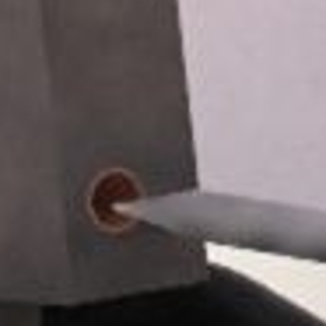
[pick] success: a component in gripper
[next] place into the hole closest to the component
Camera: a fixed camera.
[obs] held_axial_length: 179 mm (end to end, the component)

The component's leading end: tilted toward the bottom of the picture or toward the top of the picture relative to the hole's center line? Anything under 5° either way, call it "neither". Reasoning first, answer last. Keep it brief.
Leading end at (135, 204)
20 mm back along its center line: (239, 221)
If it were straight, that would be at (241, 210)
The difference has a component of 11.8 px toward the bottom of the picture
At about 10.47 px/mm, that's 11.8 / 10.47 = 1.1 mm
Its rear end leans asin(1.1 / 20) = 3° that way, so its leading end points toward the top of the picture
Final answer: neither
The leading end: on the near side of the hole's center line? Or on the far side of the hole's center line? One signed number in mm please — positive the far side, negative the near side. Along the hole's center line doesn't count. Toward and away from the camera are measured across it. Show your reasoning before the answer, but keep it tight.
Leading end at (135, 204), hole at (116, 200)
Gap along the axis ≈ 7.2 mm
Pushed straight in, it lands at (99, 203)
Its miss has a component of 16.2 px to the near side
Scale that way ≈ 8.58 px/mm
Offset = 16.2 / 8.58 = 1.9 mm
Final answer: -1.9
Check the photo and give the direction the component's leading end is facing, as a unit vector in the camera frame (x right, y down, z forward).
[-0.48, -0.02, 0.88]
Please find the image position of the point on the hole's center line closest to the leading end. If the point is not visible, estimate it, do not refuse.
(152, 201)
